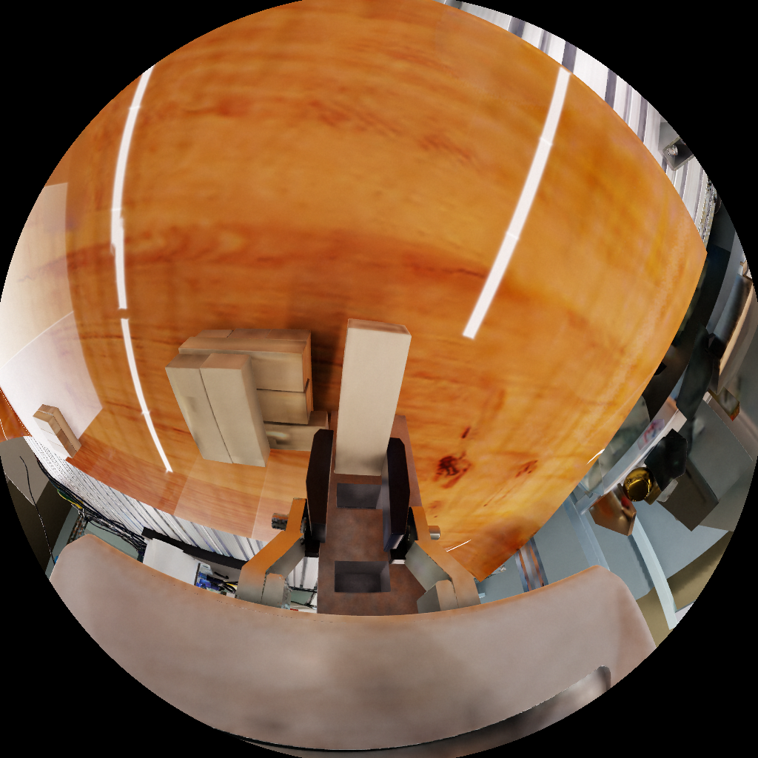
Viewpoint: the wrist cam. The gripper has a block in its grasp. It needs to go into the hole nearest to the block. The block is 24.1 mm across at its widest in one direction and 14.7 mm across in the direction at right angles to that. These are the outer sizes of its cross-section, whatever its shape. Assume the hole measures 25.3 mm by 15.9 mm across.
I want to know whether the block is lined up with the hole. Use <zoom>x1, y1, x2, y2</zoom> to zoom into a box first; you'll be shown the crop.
<zoom>260, 270, 550, 560</zoom>
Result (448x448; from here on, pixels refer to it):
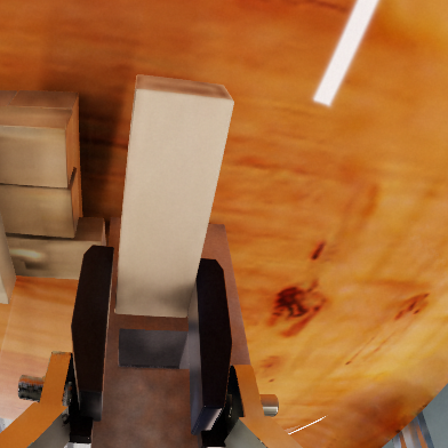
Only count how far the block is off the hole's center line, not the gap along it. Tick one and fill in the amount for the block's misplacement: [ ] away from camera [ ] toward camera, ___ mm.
Away from camera, 10.7 mm
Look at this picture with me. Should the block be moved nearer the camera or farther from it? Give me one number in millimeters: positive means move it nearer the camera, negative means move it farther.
+10.7 mm
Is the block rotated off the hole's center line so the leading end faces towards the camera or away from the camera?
towards
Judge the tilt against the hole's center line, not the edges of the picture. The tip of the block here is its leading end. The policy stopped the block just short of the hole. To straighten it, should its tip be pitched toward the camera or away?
Its tip should be pitched away from the camera.
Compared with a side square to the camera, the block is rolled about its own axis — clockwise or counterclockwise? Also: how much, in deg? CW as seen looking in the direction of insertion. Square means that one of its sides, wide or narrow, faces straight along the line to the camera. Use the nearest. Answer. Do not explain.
counterclockwise, 7°
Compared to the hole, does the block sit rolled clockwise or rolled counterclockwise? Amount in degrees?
counterclockwise, 1°
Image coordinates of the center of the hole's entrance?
x=154, y=348
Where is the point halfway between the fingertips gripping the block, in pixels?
x=153, y=273
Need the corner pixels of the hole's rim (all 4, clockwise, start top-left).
x=119, y=328, x=188, y=331, x=191, y=368, x=117, y=366
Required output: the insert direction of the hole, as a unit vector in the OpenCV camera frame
[-0.14, 0.82, 0.56]
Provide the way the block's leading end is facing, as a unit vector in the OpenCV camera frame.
[-0.15, 0.88, 0.44]
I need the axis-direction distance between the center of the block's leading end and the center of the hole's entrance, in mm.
13.6 mm
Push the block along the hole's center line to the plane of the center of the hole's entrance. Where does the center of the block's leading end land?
x=147, y=322
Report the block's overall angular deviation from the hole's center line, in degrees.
8°
